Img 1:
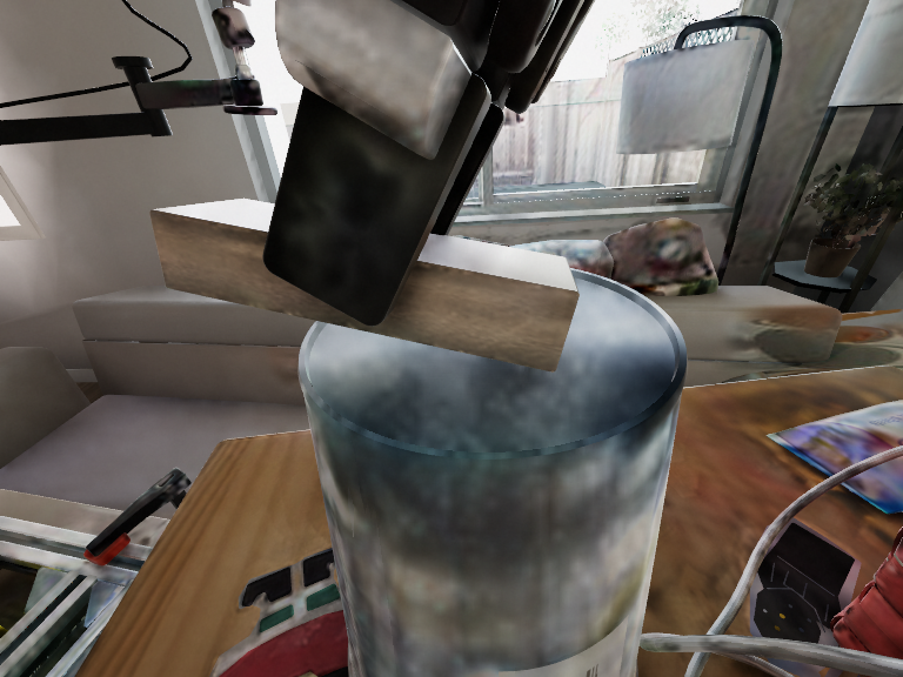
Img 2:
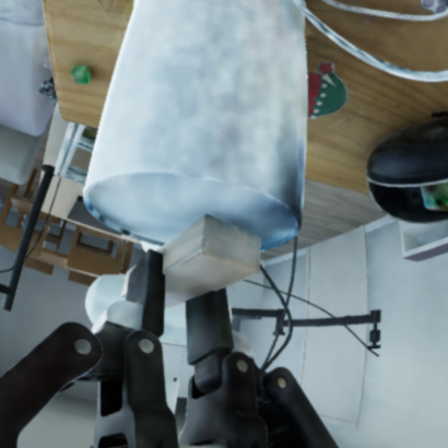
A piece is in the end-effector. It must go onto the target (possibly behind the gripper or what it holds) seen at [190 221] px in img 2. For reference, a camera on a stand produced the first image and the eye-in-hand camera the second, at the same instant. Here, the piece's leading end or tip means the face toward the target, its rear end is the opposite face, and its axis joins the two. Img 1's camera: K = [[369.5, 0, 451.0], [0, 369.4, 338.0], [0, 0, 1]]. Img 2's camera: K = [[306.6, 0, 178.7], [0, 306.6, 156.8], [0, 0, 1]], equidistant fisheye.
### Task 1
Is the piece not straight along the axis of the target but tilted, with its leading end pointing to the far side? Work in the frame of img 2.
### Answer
Yes
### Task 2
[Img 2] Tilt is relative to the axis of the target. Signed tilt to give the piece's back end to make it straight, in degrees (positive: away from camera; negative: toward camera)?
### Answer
+12°
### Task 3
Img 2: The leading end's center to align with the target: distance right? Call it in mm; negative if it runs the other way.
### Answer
1.1
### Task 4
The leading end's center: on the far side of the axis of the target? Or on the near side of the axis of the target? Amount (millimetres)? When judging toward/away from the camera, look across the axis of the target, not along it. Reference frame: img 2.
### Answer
23.8 mm to the far side
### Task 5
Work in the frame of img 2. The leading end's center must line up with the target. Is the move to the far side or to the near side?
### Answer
Near side
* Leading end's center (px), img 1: [373, 305]
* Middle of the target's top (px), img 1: [483, 327]
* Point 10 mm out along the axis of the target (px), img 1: [482, 287]
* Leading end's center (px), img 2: [182, 258]
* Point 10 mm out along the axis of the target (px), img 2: [186, 246]
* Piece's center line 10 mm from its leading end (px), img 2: [178, 279]
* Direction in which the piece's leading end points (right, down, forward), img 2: [0.16, -0.71, 0.68]
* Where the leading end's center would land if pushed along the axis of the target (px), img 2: [185, 238]
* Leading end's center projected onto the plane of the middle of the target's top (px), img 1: [380, 344]
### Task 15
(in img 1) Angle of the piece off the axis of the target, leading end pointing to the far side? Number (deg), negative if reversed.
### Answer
-3
